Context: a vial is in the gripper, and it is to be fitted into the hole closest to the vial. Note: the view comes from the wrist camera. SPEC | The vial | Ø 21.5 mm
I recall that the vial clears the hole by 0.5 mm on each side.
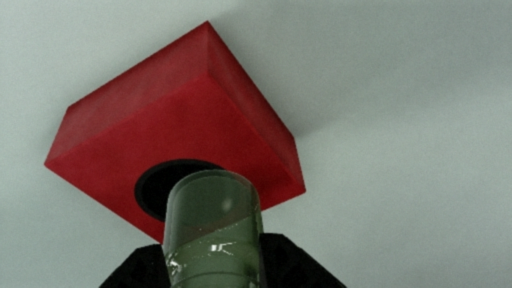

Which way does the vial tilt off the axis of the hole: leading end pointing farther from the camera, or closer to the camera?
Farther

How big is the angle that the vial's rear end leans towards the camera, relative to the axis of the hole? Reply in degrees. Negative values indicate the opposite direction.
5

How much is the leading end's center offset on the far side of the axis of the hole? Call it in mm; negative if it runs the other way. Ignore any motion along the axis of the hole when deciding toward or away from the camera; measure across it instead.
-2.5

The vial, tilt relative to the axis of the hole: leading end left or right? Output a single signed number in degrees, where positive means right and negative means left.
0
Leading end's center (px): (214, 201)
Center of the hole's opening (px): (188, 195)
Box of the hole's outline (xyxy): [141, 164, 233, 222]
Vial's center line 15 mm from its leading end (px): (215, 254)
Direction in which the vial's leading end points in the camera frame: [-0.10, -0.62, 0.78]
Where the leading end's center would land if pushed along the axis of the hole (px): (213, 188)
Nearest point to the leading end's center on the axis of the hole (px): (187, 208)
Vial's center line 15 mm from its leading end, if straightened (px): (214, 258)
